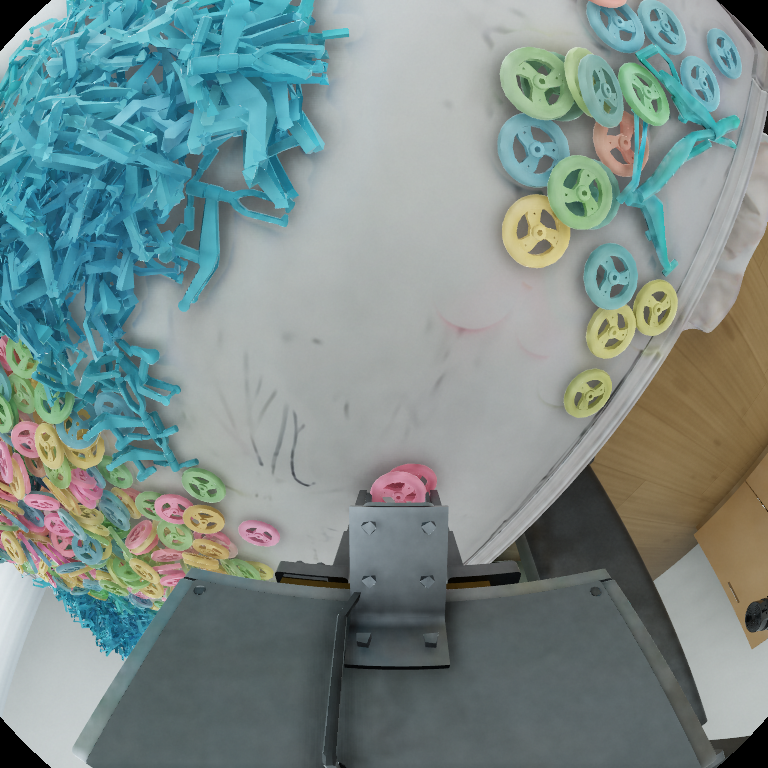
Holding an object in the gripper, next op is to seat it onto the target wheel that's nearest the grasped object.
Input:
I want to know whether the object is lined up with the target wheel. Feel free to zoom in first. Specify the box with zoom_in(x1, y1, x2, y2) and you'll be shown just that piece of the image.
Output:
zoom_in(340, 410, 490, 560)
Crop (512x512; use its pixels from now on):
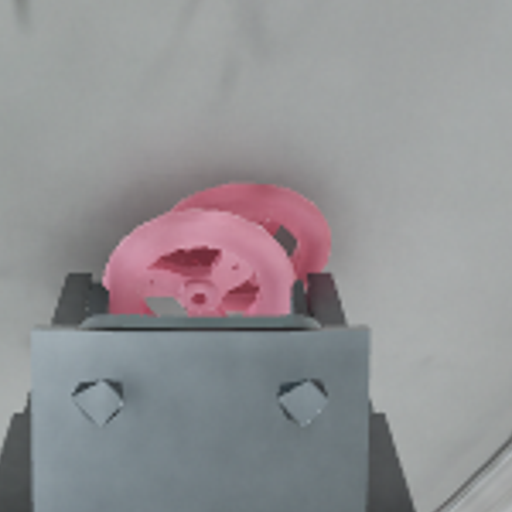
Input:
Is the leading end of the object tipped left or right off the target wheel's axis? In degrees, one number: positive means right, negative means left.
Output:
+3.1
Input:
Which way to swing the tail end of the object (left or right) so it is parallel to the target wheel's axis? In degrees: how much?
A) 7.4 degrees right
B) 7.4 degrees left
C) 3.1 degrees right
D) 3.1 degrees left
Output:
C
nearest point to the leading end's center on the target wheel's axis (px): [245, 284]
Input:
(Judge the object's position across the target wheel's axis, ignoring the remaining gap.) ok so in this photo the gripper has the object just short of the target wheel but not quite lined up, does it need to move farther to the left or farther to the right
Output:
farther to the right
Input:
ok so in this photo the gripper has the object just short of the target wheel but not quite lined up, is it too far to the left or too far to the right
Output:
too far to the left
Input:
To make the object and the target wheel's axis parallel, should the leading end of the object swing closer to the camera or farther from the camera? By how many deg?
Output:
closer, 10.9 degrees
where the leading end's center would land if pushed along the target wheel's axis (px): [197, 256]
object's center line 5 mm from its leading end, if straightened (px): [201, 303]
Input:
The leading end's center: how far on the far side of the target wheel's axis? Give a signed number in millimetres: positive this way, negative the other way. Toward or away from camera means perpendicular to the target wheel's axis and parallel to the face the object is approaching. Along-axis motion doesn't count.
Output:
-3
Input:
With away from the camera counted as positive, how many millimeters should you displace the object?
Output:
3 mm
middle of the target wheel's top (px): [242, 261]
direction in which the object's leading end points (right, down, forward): [0.04, -0.38, 0.93]
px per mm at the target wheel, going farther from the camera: 3.8
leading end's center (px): [199, 279]
